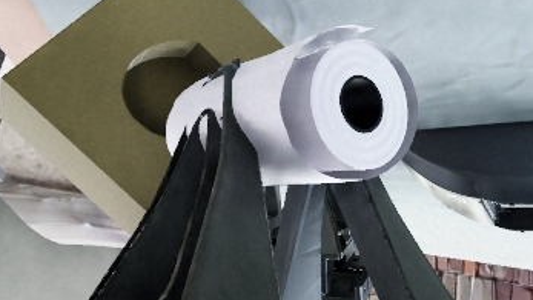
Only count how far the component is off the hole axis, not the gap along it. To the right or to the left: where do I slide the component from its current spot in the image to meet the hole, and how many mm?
To the left, 7.8 mm
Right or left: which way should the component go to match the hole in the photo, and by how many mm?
Left, 7.8 mm
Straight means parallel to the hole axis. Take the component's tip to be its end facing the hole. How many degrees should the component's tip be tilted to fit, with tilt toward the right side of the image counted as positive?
4°
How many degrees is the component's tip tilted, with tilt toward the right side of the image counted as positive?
-4°
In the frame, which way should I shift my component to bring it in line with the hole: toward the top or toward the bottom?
top
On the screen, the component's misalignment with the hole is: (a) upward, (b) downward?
(b) downward
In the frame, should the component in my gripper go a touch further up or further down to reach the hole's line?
up
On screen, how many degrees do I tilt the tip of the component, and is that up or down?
9°, down
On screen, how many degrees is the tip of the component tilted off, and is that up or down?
9°, up
